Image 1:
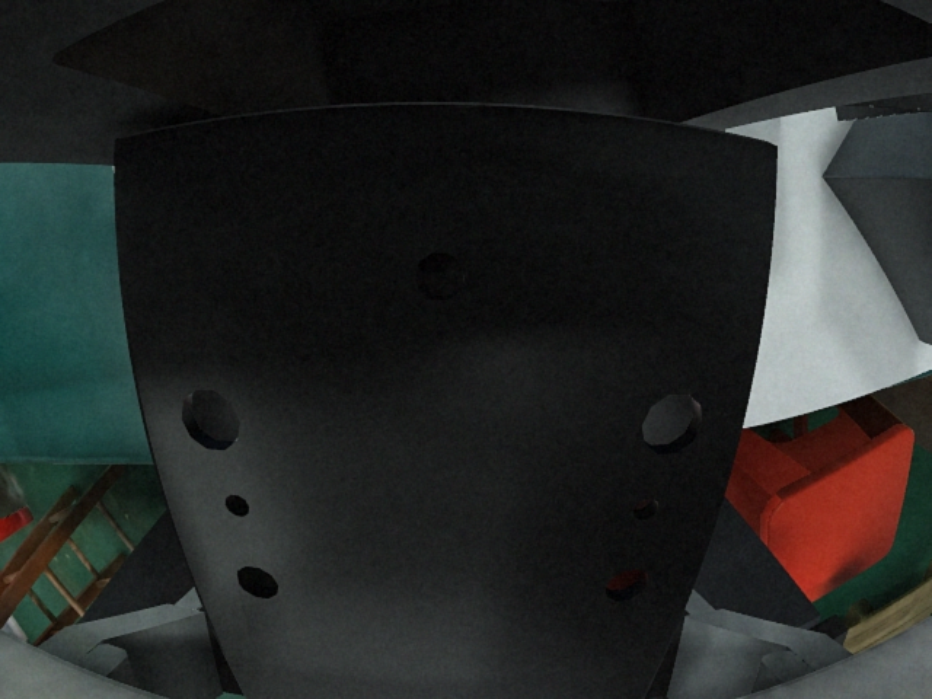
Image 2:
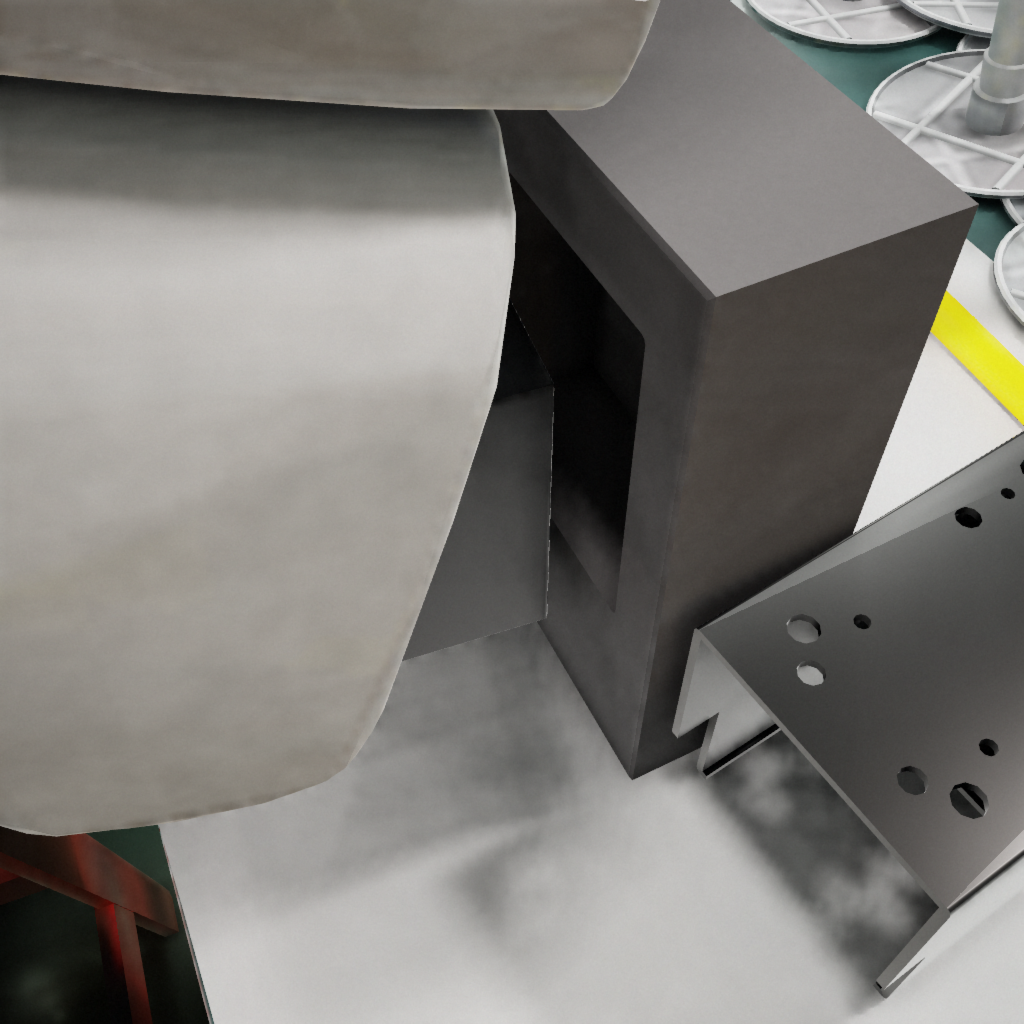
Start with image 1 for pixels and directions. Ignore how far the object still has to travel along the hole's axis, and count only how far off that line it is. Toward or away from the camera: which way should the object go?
Toward the camera

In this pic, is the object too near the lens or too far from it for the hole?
Too far

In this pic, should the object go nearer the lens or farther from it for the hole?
Nearer

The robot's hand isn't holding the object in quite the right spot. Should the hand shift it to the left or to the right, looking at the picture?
It should shift it to the right.

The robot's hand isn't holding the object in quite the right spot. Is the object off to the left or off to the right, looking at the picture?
It's off to the left.

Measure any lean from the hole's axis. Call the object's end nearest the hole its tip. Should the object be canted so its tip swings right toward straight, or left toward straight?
Left

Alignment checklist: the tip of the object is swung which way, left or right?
right
